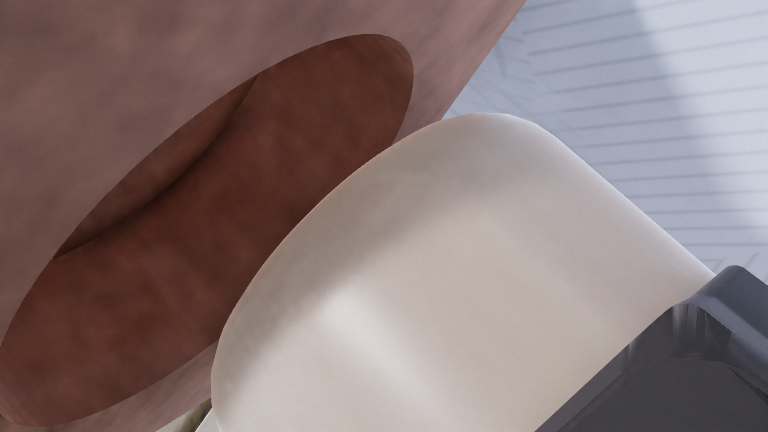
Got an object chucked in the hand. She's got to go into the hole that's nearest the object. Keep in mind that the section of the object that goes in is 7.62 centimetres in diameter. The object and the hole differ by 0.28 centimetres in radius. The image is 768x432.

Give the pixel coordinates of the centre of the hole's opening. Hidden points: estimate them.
(230, 241)
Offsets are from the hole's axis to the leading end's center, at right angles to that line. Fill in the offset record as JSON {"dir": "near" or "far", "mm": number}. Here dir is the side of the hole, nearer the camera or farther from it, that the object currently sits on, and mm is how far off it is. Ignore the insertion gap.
{"dir": "far", "mm": 17.2}
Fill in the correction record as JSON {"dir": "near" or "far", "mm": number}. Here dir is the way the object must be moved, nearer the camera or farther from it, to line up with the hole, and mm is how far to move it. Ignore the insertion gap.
{"dir": "near", "mm": 17.2}
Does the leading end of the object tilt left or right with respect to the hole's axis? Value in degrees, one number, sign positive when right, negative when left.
0
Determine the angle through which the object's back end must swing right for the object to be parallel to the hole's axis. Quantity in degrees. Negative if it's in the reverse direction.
0
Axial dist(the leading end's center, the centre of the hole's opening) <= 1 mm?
no
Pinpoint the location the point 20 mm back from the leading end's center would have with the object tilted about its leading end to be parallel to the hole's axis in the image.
(422, 318)
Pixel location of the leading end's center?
(342, 238)
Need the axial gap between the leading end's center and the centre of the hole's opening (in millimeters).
8.1
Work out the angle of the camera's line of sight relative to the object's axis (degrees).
75
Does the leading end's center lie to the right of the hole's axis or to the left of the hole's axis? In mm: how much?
13.6 mm right
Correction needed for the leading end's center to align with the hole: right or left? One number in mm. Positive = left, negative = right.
+13.6
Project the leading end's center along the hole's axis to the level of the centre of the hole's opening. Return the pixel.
(311, 207)
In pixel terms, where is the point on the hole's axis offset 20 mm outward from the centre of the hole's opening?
(316, 330)
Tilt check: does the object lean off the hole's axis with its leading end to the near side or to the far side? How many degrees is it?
1 degree to the far side
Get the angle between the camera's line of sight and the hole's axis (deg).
71
